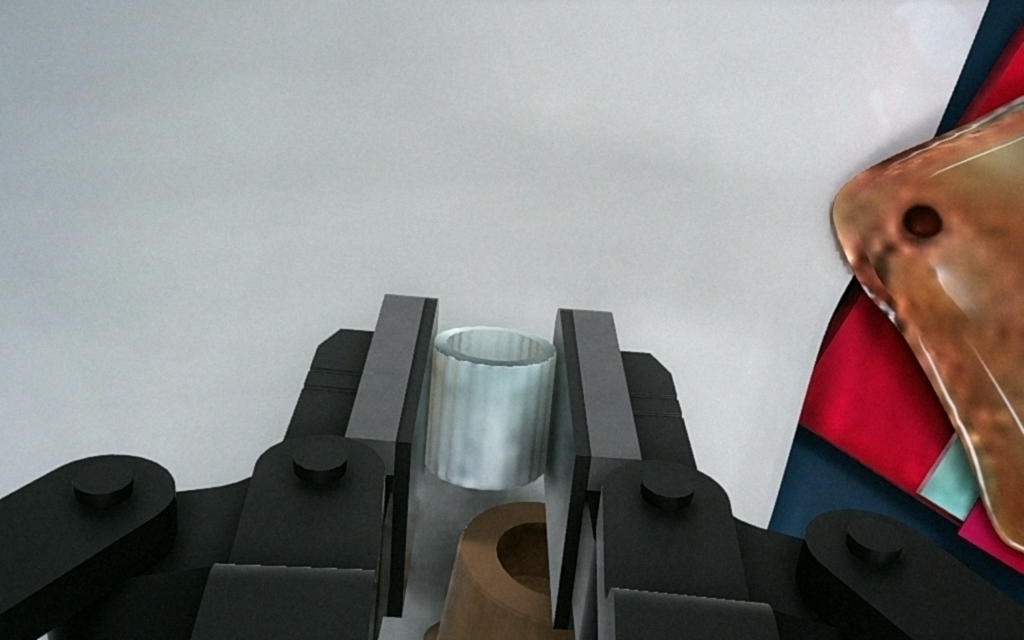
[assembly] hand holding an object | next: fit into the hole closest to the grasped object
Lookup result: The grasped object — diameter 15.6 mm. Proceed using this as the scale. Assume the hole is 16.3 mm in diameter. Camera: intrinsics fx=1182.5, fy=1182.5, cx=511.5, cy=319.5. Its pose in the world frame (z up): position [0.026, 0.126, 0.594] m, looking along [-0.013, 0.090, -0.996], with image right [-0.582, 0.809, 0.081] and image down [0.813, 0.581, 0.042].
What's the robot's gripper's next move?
Swing the object's back end 8° right and 9° closer to the camera, pivoting on its leading end. Shift the object 12.1 mm right and 7.0 mm farther from the camera. Then push it straight in.

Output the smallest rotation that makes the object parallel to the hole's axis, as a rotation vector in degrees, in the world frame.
[-7, 8, -6]

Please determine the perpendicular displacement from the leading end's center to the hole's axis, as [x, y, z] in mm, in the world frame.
[-7.4, 10.9, -4.6]

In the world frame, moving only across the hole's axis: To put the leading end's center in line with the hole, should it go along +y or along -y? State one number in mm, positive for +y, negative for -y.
+10.9
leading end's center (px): (484,466)
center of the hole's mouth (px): (553,558)
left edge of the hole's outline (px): (496,543)
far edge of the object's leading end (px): (493,443)
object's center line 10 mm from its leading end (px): (490,393)
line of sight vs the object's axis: 66°
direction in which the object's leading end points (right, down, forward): [-0.09, 0.95, 0.29]
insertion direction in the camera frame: [-0.20, 0.88, 0.44]
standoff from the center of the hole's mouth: 16.3 mm
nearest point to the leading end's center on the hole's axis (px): (580,462)
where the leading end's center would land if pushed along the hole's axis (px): (460,566)
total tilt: 12°
